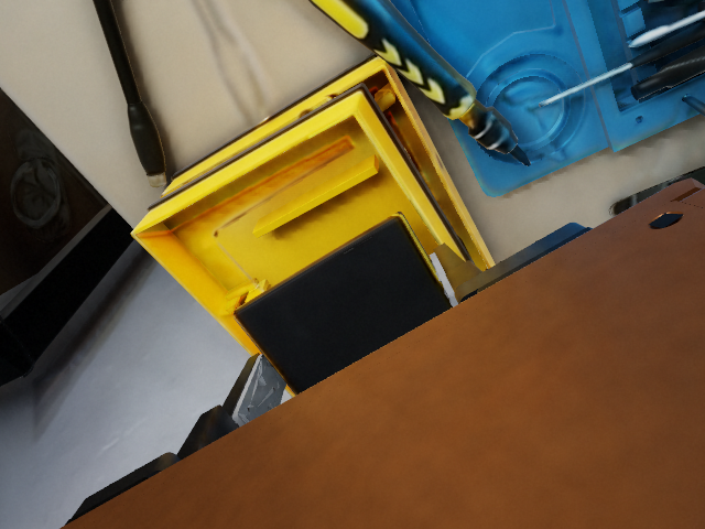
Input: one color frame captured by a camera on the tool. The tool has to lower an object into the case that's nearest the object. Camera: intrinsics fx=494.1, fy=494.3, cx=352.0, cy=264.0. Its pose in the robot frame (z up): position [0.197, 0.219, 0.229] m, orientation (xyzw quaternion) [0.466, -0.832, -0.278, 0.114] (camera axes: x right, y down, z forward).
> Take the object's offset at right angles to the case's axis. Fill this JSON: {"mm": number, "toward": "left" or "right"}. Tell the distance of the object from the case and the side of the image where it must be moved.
{"mm": 9.9, "toward": "left"}
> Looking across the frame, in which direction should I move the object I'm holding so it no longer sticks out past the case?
To the left.
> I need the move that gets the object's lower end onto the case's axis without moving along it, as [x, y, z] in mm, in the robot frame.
[4.5, 8.9, 0.0]
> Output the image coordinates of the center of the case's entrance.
(355, 325)
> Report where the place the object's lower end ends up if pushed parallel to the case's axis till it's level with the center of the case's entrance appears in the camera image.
(380, 324)
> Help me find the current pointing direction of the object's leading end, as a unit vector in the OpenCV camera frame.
[-0.06, -0.38, 0.92]
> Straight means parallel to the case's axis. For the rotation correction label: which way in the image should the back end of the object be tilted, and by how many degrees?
Left, 7°
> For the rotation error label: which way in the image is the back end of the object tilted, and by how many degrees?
Right, 7°
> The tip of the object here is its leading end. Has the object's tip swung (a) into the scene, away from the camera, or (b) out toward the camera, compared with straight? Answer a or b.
a
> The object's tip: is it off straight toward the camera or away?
Away, by 13°.
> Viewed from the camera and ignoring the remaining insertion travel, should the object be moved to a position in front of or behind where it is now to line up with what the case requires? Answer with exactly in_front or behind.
behind
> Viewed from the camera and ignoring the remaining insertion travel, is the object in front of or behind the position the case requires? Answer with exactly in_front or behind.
in_front
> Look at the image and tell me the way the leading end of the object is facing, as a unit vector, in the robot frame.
[-0.12, 0.22, -0.97]
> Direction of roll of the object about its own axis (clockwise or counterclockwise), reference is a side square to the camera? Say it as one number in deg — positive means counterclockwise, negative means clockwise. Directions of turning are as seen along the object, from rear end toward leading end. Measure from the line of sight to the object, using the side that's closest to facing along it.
21
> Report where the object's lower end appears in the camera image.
(379, 355)
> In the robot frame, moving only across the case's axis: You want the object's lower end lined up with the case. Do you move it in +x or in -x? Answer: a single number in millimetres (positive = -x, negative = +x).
-4.5
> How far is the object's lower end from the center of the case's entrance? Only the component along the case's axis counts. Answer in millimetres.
17.0 mm
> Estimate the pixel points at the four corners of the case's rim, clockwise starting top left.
(136, 235), (350, 100), (538, 400), (358, 458)
